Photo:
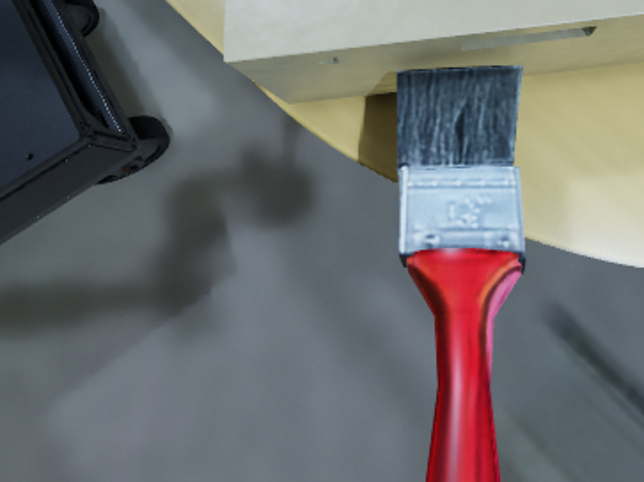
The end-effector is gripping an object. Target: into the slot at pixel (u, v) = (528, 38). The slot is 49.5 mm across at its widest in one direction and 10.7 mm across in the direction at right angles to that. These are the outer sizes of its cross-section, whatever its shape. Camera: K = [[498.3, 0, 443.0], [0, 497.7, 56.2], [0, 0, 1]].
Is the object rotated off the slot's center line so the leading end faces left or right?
right
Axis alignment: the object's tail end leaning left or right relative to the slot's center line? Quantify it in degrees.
left, 3°
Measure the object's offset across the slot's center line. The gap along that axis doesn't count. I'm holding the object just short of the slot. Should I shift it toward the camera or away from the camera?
I should shift it toward the camera.
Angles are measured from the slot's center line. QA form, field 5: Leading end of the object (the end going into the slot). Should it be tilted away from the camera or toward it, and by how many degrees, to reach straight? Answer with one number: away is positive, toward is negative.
-23°
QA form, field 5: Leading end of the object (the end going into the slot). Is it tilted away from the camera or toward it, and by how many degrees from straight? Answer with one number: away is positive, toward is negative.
23°
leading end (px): [459, 74]
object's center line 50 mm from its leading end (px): [462, 196]
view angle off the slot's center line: 72°
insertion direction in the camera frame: [-0.12, -0.95, 0.30]
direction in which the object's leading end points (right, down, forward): [0.01, -0.77, 0.64]
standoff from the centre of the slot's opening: 8 mm
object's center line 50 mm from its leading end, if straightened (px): [477, 208]
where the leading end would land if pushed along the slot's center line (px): [457, 55]
